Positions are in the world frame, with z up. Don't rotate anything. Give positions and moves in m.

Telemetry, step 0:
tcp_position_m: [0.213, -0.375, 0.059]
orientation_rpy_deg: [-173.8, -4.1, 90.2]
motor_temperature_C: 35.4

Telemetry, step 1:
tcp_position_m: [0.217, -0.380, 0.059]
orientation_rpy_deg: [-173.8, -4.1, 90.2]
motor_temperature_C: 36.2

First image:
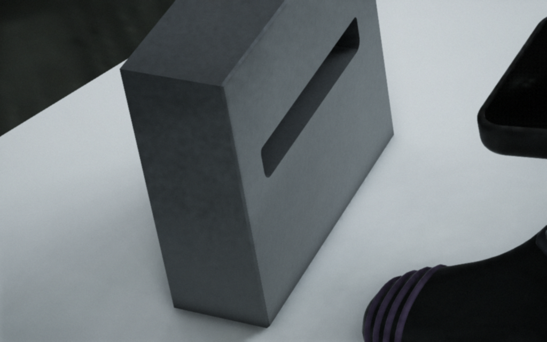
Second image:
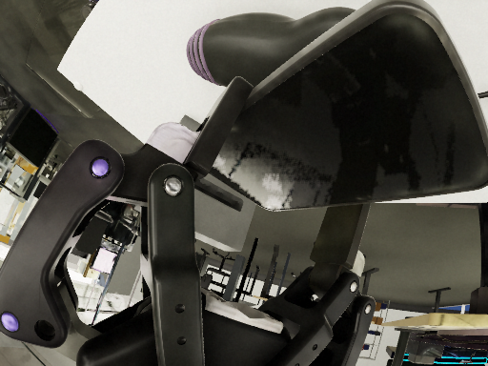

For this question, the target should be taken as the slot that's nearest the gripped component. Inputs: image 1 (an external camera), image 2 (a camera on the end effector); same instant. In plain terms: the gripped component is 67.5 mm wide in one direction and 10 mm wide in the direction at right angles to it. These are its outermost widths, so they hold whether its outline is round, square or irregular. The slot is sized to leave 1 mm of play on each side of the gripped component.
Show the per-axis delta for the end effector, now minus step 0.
[0.004, -0.005, 0.000]
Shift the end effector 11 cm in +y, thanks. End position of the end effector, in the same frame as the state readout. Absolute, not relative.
[0.217, -0.270, 0.059]
